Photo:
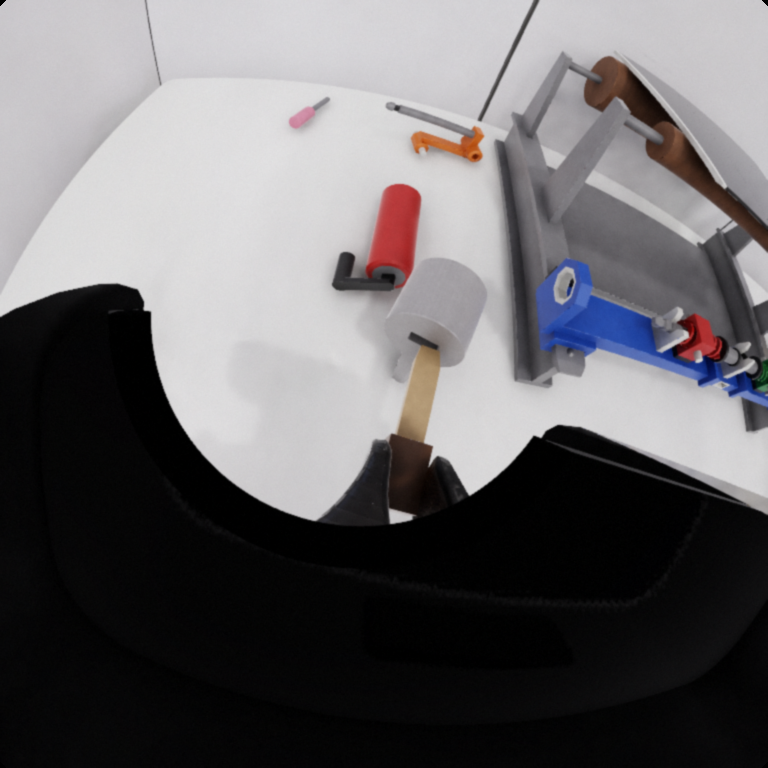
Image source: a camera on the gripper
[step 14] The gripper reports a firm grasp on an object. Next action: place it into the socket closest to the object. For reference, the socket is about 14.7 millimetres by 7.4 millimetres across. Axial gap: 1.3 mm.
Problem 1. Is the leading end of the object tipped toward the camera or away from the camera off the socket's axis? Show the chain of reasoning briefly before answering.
If it were straight, the object would be seen about 61° from end-on
It's seen about 59° from end-on
Its rear end leans 61 - 59 = 2° toward the camera, so its leading end points away from the camera
Answer: Away

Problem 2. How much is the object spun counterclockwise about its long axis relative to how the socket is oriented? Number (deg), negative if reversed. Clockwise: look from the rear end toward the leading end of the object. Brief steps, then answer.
Across its leading end, its midline runs from (420, 344) to (439, 351)
Matched to the socket, that would run from (420, 345) to (439, 351)
So it's rolled about 2° clockwise
Answer: -2

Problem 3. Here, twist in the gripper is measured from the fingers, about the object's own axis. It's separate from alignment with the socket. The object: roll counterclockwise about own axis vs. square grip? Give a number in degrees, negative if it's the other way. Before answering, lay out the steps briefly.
Across its leading end, its midline runs from (420, 344) to (439, 351)
Square in the fingers, that would run from (420, 345) to (439, 351)
So it's rolled about 1° clockwise
Answer: -1

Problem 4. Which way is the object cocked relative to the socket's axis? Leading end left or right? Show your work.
Leading end at (430, 348)
50 mm back along its center line: (405, 453)
If it were straight, that would be at (384, 446)
The difference has a component of 21.4 px right
At about 2.46 px/mm, that's 21.4 / 2.46 = 8.7 mm
Its rear end leans asin(8.7 / 50) = 10° that way, so its leading end points left
Answer: Left

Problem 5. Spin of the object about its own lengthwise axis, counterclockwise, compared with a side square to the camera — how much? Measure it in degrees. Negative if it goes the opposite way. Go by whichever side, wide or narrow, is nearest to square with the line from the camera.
-14

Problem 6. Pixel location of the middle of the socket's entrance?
(423, 342)

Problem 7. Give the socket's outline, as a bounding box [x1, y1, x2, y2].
[407, 331, 440, 353]

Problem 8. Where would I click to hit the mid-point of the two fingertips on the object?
(404, 466)

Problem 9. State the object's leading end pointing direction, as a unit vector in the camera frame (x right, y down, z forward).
[0.25, -0.88, 0.40]

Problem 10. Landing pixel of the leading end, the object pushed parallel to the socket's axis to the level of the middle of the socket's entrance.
(431, 346)
